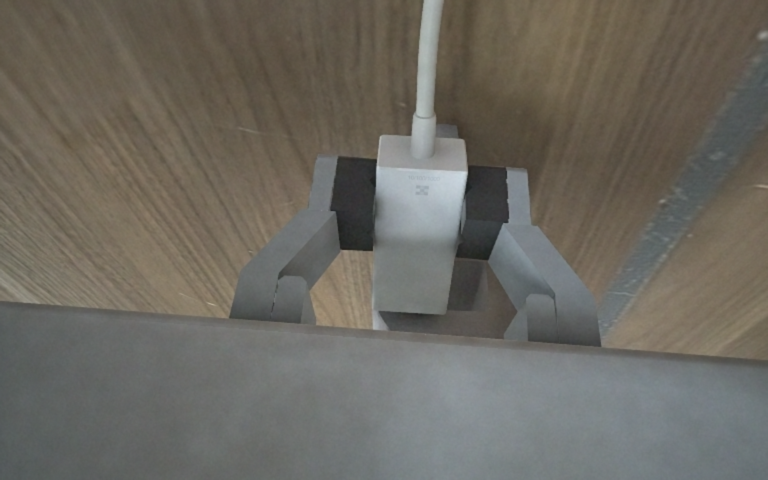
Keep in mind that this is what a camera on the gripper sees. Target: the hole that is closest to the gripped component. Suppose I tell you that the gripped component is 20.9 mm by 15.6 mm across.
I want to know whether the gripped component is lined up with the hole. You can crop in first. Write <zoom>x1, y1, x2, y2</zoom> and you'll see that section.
<zoom>190, 50, 580, 440</zoom>
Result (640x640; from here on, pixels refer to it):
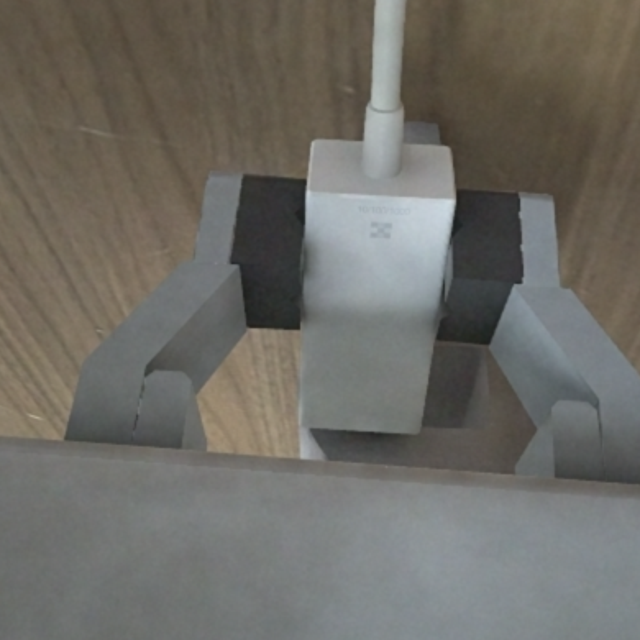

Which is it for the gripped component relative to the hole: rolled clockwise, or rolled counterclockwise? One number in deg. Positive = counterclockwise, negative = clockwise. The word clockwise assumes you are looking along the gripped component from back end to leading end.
-1

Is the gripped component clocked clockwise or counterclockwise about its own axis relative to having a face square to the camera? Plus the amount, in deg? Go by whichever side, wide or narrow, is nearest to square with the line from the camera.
2° counterclockwise

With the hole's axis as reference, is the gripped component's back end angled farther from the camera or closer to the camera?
farther

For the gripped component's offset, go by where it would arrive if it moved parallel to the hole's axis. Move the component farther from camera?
Yes

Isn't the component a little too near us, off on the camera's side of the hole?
Yes
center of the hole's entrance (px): (427, 385)
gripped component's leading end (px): (360, 398)
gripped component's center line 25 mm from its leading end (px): (368, 294)
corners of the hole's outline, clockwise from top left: (366, 343), (485, 347), (491, 429), (365, 425)
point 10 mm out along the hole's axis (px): (432, 357)
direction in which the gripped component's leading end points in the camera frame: [-0.02, 0.73, 0.69]
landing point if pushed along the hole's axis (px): (359, 406)
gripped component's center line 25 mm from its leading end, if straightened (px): (366, 321)
